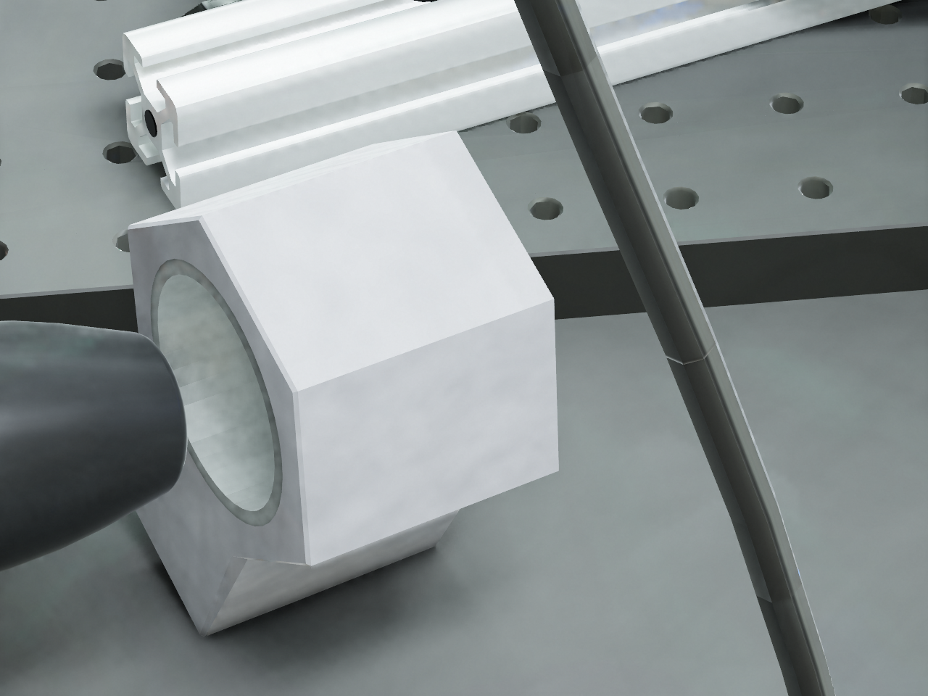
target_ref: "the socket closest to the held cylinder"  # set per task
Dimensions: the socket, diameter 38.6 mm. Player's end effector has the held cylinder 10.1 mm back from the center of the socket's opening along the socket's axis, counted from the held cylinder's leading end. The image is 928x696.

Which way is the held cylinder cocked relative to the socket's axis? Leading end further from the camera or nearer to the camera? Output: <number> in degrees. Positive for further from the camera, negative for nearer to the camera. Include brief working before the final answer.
If it were straight, the held cylinder would be seen about 71° from end-on
It's seen about 66° from end-on
Its tail end leans 71 - 66 = 5° nearer to the camera, so its leading end points further from the camera
Final answer: 5
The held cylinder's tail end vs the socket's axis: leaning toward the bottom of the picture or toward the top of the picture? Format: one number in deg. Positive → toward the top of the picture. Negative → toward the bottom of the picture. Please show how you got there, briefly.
Leading end at [155, 411]
20 mm back along its center line: [36, 435]
If it were straight, that would be at [37, 453]
The difference has a component of 17.5 px toward the top of the picture
At about 6.63 px/mm, that's 17.5 / 6.63 = 2.6 mm
Its tail end leans asin(2.6 / 20) = 7° that way, so its leading end points toward the bottom of the picture
Final answer: 7
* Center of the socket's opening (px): [214, 393]
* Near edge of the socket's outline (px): [256, 378]
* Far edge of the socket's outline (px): [175, 407]
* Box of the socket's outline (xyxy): [158, 274, 274, 510]
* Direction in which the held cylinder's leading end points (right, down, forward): [0.86, -0.17, 0.49]
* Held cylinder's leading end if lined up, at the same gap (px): [156, 414]
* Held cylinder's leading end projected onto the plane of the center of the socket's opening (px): [213, 390]
